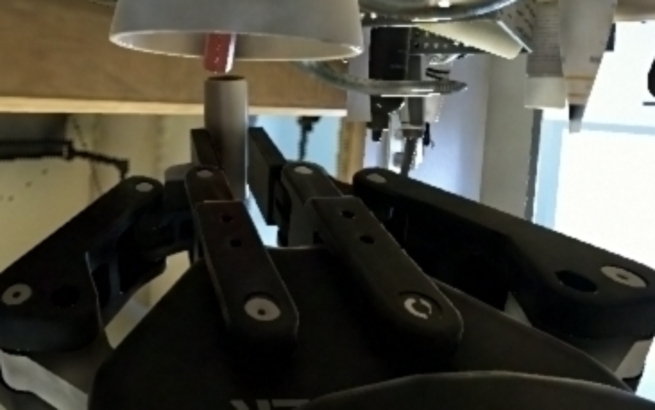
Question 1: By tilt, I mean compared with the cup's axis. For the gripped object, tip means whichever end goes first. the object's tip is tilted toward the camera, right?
yes
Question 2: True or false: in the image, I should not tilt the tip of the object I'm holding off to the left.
True
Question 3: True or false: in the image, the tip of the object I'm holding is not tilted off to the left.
False
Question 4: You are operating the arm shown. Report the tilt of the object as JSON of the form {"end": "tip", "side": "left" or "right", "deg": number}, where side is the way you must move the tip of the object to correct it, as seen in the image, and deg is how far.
{"end": "tip", "side": "right", "deg": 4.4}
